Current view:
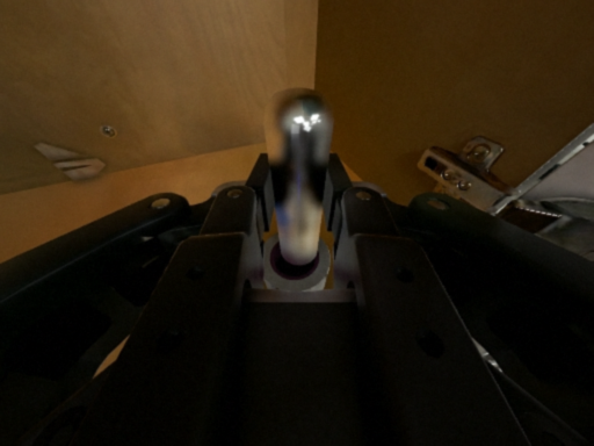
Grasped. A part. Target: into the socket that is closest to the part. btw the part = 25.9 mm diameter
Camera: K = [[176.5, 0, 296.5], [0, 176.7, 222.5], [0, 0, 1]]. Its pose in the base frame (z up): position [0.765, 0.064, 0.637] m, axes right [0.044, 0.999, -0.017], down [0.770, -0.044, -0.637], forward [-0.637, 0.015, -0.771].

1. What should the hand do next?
Tilt the part's rear end 4° towards the camera, pivoting on its bottom. Shift the part 3.3 mm left and 3.9 mm towards the camera. Then slide it straight in.
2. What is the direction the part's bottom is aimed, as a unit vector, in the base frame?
[0.06, -0.01, -1.00]
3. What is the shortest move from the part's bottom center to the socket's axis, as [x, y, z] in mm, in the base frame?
[3.9, -3.4, 0.0]
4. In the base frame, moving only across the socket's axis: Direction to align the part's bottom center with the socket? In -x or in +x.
+x
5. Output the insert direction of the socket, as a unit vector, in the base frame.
[0.00, 0.00, -1.00]
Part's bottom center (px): (299,250)
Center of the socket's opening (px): (294,256)
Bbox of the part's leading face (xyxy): [281, 236, 316, 266]
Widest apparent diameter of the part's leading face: 36 px
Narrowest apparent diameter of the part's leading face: 30 px
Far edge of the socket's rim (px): (294,238)
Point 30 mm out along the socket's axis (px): (293,230)
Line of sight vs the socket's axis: 29°
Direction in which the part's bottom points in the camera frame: [0.01, 0.69, 0.73]
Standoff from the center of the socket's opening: 1.1 mm
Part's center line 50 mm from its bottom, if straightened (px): (298,198)
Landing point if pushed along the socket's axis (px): (299,251)
